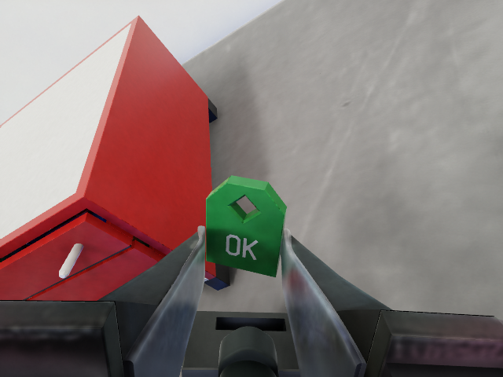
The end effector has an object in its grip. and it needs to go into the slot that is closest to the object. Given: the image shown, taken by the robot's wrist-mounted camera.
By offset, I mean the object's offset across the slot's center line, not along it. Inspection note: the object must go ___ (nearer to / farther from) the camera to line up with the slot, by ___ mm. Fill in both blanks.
Nearer to, 5.3 mm

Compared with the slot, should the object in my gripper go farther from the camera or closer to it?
It should go closer to the camera.

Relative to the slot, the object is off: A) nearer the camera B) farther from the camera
B

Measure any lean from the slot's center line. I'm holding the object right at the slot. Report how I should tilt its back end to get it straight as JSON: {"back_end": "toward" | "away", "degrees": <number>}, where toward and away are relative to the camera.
{"back_end": "away", "degrees": 5}

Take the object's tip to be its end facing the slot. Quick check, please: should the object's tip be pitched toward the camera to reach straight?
Yes

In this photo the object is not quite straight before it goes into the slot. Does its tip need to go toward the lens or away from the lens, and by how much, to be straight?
Toward the lens, 5°

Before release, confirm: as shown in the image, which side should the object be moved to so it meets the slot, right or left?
Right

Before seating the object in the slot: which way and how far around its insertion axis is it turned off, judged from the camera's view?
clockwise 16°

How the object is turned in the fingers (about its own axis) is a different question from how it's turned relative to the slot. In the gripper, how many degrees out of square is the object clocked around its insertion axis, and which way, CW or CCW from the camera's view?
15° CW

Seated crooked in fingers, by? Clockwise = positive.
+15°

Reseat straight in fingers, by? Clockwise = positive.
-15°
